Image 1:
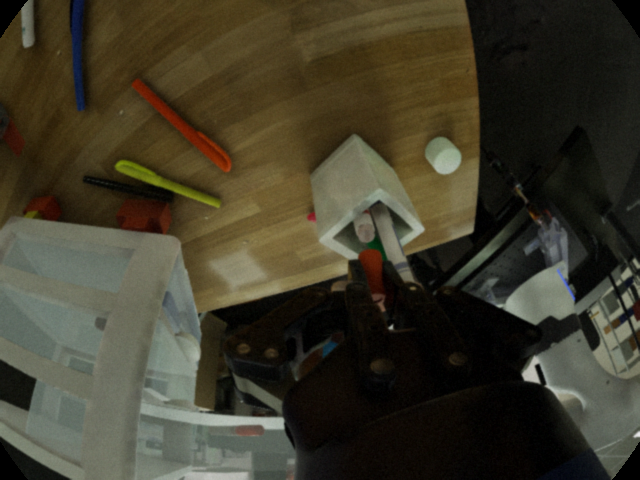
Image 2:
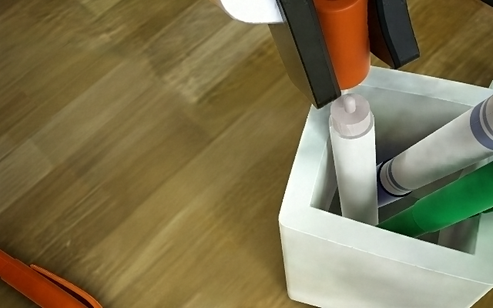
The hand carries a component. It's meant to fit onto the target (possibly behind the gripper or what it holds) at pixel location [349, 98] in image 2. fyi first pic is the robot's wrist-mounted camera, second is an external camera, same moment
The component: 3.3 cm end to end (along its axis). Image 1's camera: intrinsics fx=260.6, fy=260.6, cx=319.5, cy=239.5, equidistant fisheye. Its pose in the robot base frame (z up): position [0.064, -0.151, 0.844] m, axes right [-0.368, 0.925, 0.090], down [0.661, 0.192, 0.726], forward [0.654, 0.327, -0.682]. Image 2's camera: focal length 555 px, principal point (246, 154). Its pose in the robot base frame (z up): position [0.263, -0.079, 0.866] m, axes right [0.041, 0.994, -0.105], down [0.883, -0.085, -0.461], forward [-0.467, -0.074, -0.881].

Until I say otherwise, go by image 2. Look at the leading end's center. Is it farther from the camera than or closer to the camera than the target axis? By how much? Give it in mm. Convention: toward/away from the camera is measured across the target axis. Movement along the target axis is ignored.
farther, 0.3 mm

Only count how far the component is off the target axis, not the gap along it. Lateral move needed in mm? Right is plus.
3.3 mm

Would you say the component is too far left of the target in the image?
Yes

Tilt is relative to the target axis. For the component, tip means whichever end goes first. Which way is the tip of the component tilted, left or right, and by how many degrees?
Right, 5 degrees

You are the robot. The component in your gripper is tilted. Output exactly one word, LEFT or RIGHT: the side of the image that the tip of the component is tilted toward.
RIGHT

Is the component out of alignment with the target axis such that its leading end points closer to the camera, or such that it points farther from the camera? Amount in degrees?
farther, 4 degrees
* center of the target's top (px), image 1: (368, 241)
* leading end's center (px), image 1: (369, 256)
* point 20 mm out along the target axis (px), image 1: (374, 263)
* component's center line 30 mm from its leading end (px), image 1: (374, 295)
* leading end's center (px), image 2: (341, 66)
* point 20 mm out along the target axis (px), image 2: (354, 57)
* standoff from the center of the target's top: 15.6 mm
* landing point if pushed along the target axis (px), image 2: (338, 96)
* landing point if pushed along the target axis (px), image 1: (364, 239)
